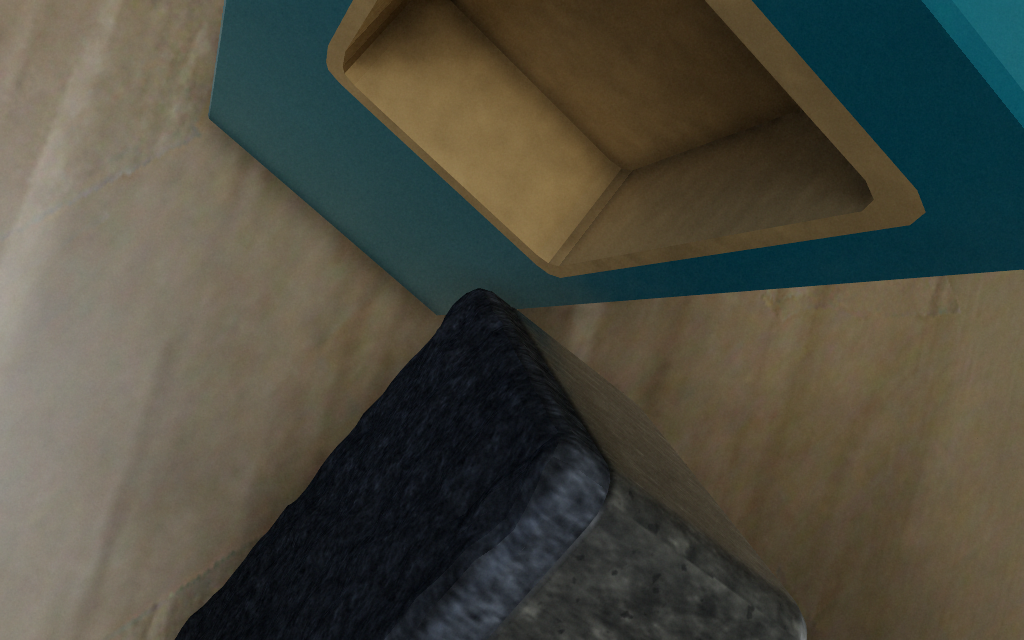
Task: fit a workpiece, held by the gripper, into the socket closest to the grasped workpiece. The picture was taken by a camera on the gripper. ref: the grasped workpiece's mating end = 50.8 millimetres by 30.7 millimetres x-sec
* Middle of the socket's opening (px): [537, 118]
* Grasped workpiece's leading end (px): [616, 417]
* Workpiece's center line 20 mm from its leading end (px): [494, 556]
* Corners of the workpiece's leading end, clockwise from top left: [477, 275], [641, 404], [827, 633], [569, 443]
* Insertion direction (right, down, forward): [0.59, -0.77, 0.24]
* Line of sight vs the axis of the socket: 65°
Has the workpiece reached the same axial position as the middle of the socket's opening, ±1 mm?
No
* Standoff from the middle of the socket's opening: 13.8 mm
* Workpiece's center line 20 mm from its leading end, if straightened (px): [503, 579]
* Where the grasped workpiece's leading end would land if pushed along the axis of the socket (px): [688, 316]
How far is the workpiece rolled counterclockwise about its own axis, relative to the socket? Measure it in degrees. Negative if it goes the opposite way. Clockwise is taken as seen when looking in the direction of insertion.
-3
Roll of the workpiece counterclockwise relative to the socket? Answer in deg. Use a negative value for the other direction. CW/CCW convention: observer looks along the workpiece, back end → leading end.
-3
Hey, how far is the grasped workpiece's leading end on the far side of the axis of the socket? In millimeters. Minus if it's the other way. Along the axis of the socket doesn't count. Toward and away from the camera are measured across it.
16.6
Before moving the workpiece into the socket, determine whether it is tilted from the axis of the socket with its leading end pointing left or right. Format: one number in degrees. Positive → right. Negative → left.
3
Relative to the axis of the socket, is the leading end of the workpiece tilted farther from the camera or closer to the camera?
Closer
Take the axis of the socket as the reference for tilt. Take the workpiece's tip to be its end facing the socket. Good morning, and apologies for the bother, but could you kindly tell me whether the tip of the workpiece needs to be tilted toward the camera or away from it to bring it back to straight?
Away
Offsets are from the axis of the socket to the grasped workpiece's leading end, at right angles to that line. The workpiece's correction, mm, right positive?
-23.6 mm
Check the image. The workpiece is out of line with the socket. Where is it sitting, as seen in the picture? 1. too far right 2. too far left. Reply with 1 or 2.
1
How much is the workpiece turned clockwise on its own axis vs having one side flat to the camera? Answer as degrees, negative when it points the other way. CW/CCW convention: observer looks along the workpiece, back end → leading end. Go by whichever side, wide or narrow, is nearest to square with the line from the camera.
28
